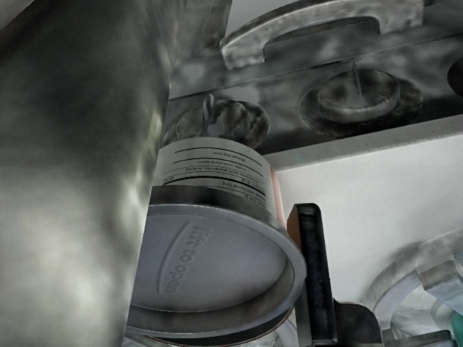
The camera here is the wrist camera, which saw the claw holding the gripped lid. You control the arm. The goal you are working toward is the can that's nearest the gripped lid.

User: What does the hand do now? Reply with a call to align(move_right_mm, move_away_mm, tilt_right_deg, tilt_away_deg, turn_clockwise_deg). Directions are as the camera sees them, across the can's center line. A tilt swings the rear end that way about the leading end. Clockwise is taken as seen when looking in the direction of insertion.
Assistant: align(7.2, 35.1, -1, -5, 0)

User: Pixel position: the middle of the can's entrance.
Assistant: (203, 300)

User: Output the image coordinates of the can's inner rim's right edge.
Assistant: (291, 304)

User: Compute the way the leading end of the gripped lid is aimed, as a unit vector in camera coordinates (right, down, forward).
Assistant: [-0.03, -0.71, 0.70]

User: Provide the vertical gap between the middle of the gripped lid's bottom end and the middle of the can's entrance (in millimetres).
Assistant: 10 mm

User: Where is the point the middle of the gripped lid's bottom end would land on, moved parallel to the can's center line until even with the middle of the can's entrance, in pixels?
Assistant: (185, 232)
